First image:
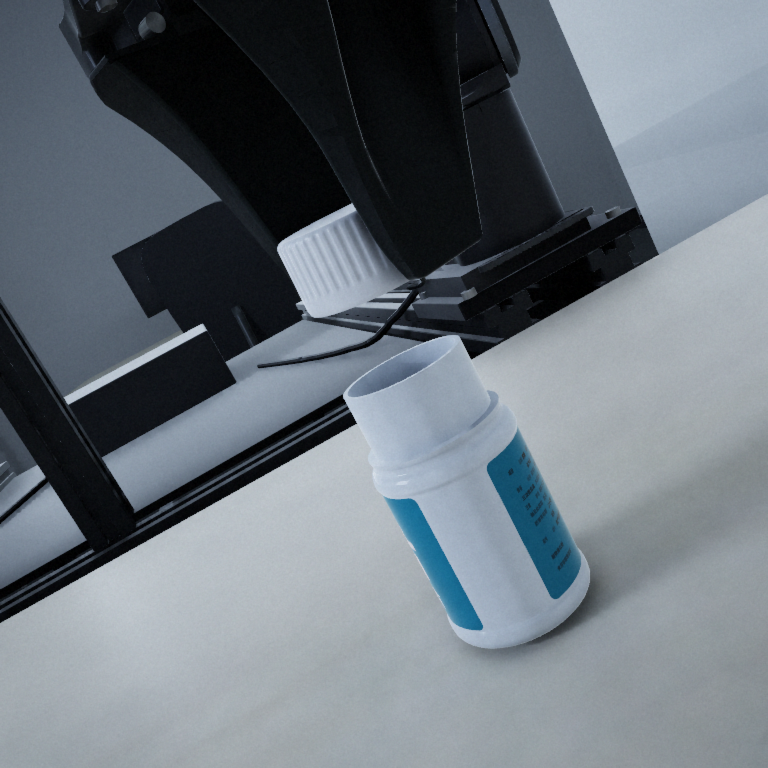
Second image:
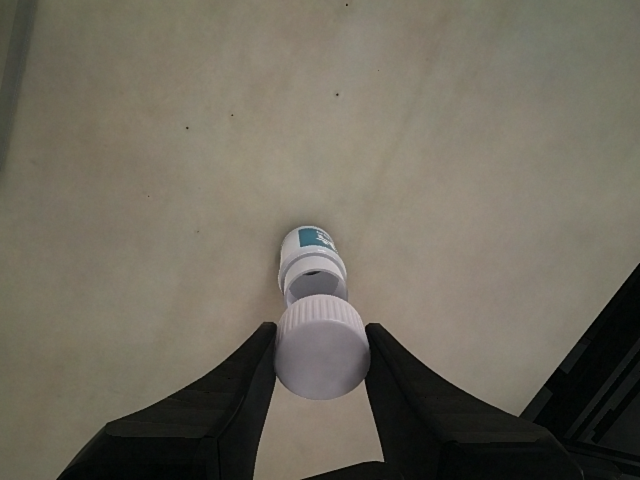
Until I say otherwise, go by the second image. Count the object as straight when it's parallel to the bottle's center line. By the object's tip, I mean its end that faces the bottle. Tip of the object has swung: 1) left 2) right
2

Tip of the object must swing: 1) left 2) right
1

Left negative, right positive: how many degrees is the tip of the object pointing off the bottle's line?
3.6°

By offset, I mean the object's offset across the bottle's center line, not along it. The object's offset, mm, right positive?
-1.1 mm

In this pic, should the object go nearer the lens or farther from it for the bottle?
Nearer
